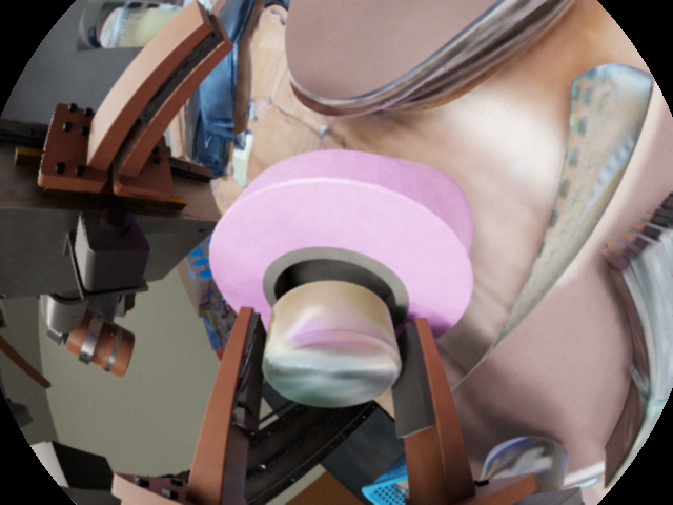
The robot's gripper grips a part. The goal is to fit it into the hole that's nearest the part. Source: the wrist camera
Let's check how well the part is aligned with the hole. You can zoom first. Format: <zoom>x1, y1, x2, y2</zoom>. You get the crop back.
<zoom>210, 190, 470, 450</zoom>
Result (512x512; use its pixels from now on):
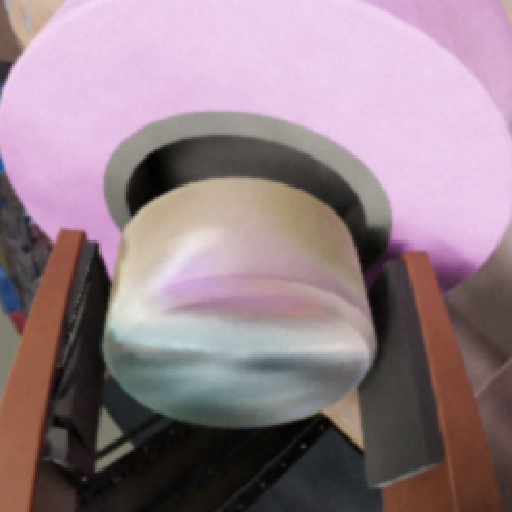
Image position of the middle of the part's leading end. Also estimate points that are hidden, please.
(236,275)
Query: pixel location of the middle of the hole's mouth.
(243,226)
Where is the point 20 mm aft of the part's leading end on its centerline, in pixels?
(239,363)
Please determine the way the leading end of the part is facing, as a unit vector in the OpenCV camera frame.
[-0.03, -0.52, 0.85]
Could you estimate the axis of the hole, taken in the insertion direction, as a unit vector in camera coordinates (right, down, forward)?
[0.14, -0.67, 0.73]
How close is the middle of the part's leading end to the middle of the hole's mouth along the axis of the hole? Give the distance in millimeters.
9.5 mm
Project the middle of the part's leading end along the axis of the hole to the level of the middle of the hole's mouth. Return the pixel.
(244,236)
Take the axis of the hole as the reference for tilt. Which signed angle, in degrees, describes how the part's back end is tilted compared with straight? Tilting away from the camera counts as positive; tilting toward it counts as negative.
-12°
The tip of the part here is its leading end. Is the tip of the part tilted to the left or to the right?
The tip is tilted to the left.
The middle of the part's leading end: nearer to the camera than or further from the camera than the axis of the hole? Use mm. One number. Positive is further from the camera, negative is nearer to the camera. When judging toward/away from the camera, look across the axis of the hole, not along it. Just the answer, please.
3.4
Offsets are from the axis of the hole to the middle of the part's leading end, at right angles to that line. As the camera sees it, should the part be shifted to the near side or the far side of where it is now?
the near side
